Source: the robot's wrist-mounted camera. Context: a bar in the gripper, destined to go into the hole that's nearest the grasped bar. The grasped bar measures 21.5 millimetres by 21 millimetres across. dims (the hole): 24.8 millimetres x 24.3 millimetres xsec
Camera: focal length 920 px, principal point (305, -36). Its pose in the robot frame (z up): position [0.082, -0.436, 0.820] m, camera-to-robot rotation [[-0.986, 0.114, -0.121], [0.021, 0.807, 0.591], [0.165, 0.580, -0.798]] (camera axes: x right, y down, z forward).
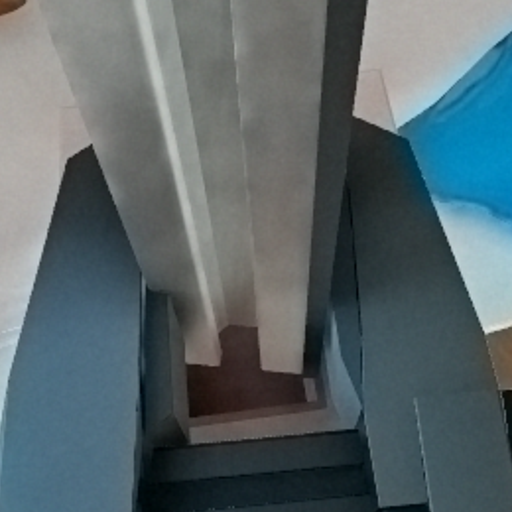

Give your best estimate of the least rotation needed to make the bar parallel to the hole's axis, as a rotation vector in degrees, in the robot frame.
[4, 0, -1]
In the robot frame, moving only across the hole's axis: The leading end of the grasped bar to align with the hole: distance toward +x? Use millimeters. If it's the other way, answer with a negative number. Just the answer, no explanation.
3.9
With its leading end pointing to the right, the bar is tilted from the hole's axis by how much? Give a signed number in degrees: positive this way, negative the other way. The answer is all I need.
1.1
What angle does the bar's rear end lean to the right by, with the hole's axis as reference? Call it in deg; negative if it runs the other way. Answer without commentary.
-1.1
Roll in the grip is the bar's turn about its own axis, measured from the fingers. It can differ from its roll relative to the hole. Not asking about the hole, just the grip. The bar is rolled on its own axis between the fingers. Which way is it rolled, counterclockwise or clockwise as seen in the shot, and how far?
Clockwise, 9.8°
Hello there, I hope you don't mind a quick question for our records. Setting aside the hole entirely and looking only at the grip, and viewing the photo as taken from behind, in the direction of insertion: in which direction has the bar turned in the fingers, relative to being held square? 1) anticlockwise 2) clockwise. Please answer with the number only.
2
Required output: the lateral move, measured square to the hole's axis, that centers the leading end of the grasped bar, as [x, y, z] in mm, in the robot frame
[3.9, -0.1, -0.3]
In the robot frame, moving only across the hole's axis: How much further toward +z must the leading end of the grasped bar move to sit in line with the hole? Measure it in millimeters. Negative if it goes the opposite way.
-0.3
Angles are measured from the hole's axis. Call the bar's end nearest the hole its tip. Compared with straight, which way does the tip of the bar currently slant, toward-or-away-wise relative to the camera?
Away from the camera
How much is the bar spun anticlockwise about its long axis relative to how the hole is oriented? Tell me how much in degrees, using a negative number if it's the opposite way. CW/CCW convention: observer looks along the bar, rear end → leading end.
-14.0
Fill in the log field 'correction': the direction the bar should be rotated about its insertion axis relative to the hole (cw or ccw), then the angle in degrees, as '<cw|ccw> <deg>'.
ccw 14.0
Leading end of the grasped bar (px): (253, 299)
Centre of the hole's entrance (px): (230, 335)
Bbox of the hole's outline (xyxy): [151, 254, 317, 426]
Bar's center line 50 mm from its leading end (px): (241, 163)
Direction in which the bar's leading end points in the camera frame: [-0.02, 0.59, 0.81]
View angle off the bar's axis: 16.4°
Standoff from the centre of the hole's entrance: 15.0 mm
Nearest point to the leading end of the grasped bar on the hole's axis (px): (227, 301)
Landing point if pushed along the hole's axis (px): (254, 333)
